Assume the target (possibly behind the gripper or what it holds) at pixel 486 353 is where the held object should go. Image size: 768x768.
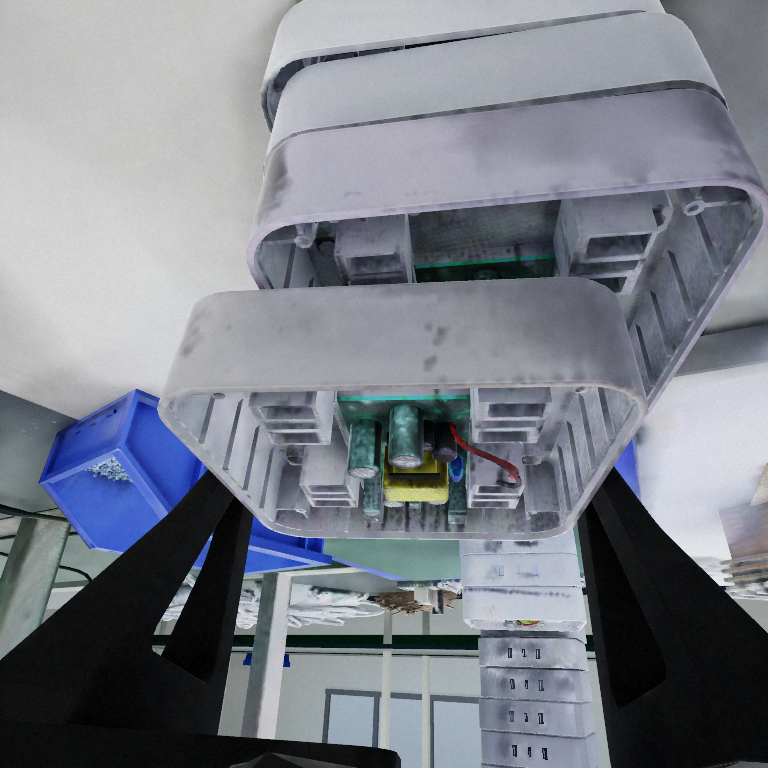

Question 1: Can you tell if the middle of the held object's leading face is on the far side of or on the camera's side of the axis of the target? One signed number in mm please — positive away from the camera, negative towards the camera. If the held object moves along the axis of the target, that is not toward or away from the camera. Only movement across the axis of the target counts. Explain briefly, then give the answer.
Leading end at [406, 401], target at [486, 353]
Gap along the axis ≈ 3.1 mm
Pushed straight on, it lands at [406, 391]
Its miss has a component of 35.7 px away from the camera
Scale that way ≈ 1.97 px/mm
Offset = 35.7 / 1.97 = 18.1 mm
=> 18.1
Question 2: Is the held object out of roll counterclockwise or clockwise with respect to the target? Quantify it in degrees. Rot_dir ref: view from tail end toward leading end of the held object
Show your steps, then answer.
Across its leading end, its midline runs from [242, 404] to [583, 398]
Matched to the target, that would run from [245, 408] to [585, 394]
So it's rolled about 3° clockwise
=> 3 degrees clockwise
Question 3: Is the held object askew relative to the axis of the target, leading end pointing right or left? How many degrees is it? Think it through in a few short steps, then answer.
Leading end at [406, 401]
20 mm back along its center line: [405, 470]
If it were straight, that would be at [405, 471]
The difference has a component of 0.0 px left
At about 3.95 px/mm, that's 0.0 / 3.95 = 0.0 mm
Its tail end leans asin(0.0 / 20) = 0° that way
=> 0 degrees
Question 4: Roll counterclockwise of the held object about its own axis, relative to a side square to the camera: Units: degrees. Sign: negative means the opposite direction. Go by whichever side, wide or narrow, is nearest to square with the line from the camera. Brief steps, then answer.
Across its leading end, its midline runs from [242, 404] to [583, 398]
Square to the camera, that would run from [238, 397] to [580, 405]
So it's rolled about 5° counterclockwise
=> 5
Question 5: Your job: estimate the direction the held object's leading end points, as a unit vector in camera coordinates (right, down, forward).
[0.04, -0.85, 0.53]
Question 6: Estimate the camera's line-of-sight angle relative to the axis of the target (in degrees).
58
